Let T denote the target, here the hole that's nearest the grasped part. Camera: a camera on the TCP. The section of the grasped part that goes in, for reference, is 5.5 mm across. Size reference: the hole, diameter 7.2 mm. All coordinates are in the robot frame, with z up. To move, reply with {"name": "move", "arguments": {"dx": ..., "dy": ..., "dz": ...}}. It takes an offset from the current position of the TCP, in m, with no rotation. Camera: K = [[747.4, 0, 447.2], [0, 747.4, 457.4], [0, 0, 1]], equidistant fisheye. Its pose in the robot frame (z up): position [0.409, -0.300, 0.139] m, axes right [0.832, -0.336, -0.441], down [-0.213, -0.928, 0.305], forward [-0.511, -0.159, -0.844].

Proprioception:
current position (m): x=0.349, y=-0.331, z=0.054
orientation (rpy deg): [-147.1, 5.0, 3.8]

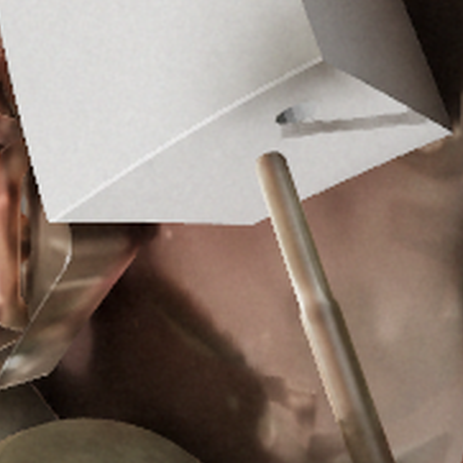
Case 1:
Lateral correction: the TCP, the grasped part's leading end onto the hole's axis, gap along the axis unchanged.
{"name": "move", "arguments": {"dx": 0.007, "dy": 0.000, "dz": -0.001}}
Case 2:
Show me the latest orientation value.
[-147.1, 5.0, 3.8]
